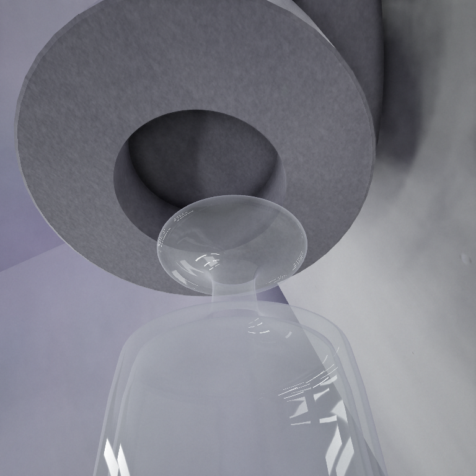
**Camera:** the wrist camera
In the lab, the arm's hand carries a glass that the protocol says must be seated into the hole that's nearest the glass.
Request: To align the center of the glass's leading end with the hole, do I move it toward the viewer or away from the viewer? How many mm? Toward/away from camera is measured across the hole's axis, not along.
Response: 20 mm toward
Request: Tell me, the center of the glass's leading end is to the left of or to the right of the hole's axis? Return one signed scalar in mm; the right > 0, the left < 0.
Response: 12
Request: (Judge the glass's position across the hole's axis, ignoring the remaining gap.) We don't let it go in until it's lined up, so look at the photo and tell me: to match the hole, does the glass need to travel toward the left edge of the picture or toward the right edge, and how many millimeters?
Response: Toward the left edge, 12 mm
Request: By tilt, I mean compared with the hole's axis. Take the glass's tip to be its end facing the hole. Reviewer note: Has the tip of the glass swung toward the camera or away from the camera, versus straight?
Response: The tip has swung 5° toward the camera.
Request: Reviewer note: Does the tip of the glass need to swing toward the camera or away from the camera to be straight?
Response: The tip needs to swing 5° away from the camera.
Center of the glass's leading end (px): (232, 247)
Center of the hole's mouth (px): (201, 192)
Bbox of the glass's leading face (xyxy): [158, 192, 305, 288]
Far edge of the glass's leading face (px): (229, 288)
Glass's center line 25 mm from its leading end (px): (234, 304)
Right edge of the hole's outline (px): (285, 194)
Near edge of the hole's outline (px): (199, 109)
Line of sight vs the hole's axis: 36°
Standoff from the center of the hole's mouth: 7 mm
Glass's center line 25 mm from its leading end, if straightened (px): (234, 300)
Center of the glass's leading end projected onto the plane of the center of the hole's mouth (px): (232, 235)
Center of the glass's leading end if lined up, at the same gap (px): (200, 205)
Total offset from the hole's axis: 24 mm
